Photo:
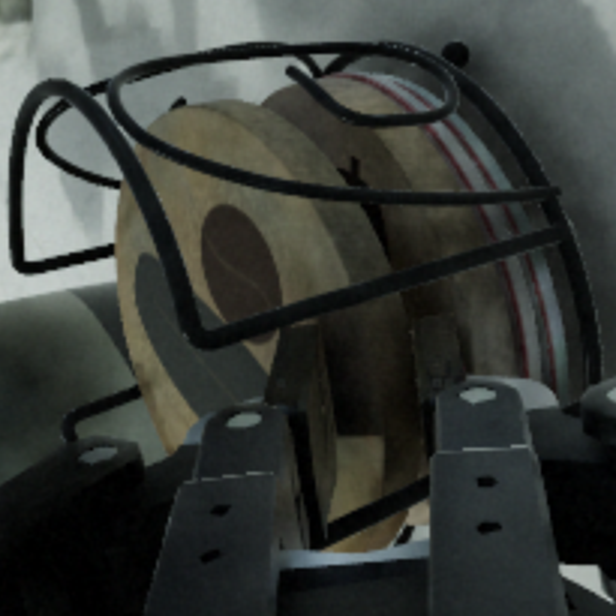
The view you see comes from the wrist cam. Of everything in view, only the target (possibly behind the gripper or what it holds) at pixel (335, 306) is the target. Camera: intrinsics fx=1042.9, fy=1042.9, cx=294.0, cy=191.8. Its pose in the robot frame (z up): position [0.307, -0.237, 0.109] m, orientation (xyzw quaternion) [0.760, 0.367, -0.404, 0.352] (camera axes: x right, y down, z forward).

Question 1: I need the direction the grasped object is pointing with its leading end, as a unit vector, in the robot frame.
[-0.04, -0.15, -0.99]

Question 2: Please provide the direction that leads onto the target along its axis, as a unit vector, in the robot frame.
[0.00, 0.00, -1.00]

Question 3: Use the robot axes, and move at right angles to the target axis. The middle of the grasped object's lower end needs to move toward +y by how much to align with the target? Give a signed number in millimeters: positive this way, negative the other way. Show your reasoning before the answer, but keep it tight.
Move toward the bottom of the picture ≈ -0.6 mm, along [0.96, -0.27, 0.00]
Move further from the camera ≈ -0.2 mm, along [-0.27, -0.96, 0.00]
y: -0.6 × -0.27 + -0.2 × -0.96 = 0.4 mm
Answer: +0.4

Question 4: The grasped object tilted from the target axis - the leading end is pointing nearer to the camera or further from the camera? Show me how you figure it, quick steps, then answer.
Leading end at [263, 333]
10 mm back along its center line: [223, 347]
If it were straight, that would be at [220, 348]
The difference has a component of 2.5 px nearer to the camera
At about 1.57 px/mm, that's 2.5 / 1.57 = 1.6 mm
Its rear end leans asin(1.6 / 10) = 9° that way, so its leading end points further from the camera
Answer: Further

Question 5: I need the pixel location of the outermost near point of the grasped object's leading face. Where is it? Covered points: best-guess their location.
[403, 287]

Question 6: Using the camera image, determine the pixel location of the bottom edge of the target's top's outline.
[410, 529]

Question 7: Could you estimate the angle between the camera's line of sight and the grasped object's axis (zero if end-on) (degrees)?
60 degrees

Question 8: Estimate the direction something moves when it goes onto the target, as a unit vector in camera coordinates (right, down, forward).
[0.87, -0.24, 0.43]

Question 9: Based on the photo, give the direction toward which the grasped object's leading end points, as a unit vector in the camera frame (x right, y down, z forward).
[0.81, -0.20, 0.56]

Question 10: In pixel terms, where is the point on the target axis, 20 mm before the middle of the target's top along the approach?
[254, 333]

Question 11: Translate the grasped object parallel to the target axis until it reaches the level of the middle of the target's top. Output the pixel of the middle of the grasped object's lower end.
[336, 309]

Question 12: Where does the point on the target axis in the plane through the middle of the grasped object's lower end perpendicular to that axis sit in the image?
[262, 331]
